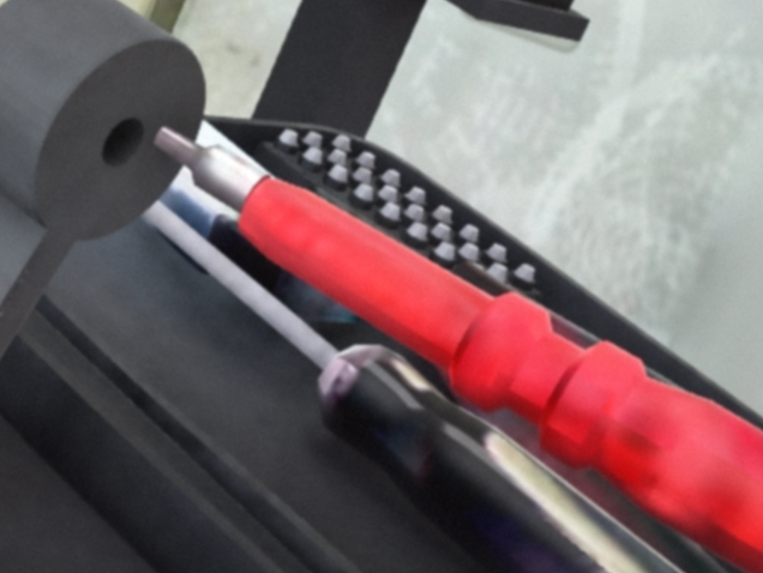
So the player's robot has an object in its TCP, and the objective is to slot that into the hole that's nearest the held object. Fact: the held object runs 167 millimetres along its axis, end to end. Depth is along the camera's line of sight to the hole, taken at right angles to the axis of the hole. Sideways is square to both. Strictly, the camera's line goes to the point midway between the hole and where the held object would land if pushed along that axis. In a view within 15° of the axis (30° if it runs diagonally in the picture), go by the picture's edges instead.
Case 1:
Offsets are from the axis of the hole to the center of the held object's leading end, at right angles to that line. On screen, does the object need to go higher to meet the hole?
No

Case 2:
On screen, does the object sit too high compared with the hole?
Yes

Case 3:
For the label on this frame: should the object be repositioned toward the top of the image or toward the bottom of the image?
Bottom

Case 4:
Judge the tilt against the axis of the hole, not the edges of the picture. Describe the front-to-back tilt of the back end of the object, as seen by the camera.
Leaning away from the camera

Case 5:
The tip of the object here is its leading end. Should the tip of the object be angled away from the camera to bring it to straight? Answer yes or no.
yes

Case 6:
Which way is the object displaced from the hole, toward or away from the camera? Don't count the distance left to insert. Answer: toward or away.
away
